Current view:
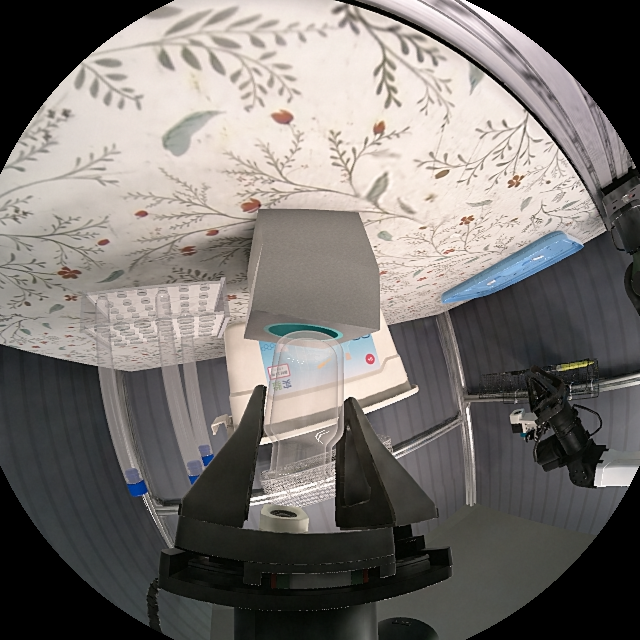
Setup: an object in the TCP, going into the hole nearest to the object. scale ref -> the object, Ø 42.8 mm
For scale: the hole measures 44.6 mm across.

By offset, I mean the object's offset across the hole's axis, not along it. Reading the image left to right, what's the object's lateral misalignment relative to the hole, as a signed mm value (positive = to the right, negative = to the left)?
+5 mm
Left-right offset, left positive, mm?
-5 mm
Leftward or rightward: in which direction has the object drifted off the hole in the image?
Rightward
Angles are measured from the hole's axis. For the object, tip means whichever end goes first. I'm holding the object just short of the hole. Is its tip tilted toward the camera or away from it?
Away from the camera.
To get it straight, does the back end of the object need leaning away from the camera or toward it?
Away from the camera
